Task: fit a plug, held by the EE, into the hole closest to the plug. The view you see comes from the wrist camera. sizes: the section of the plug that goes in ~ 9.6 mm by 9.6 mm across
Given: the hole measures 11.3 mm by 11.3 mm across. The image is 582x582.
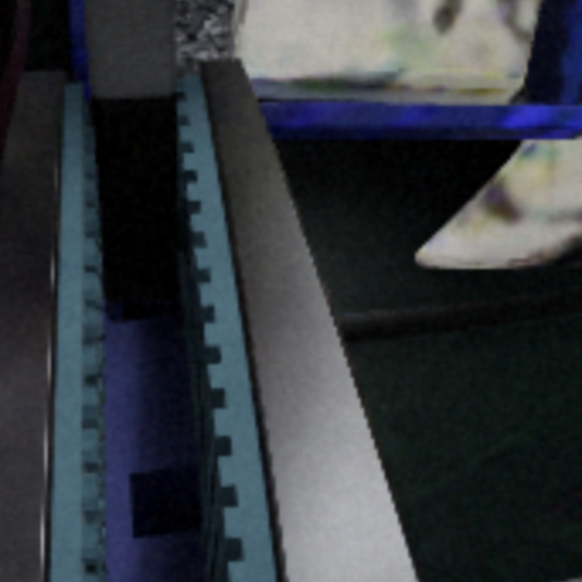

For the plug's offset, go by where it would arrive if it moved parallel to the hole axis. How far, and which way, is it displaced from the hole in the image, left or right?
0.7 mm left
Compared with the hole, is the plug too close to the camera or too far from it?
Too close
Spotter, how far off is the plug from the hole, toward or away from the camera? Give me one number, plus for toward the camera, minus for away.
+2.1 mm
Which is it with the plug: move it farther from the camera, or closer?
Move it farther from the camera, 2.1 mm.
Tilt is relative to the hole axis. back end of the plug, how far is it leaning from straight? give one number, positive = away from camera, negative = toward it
+13°
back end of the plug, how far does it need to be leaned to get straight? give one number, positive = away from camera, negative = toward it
-13°
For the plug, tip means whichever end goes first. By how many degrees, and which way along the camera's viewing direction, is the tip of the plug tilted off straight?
13° toward the camera
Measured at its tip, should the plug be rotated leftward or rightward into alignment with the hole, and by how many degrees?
Rightward, 12°
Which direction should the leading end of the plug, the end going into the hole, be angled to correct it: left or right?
right
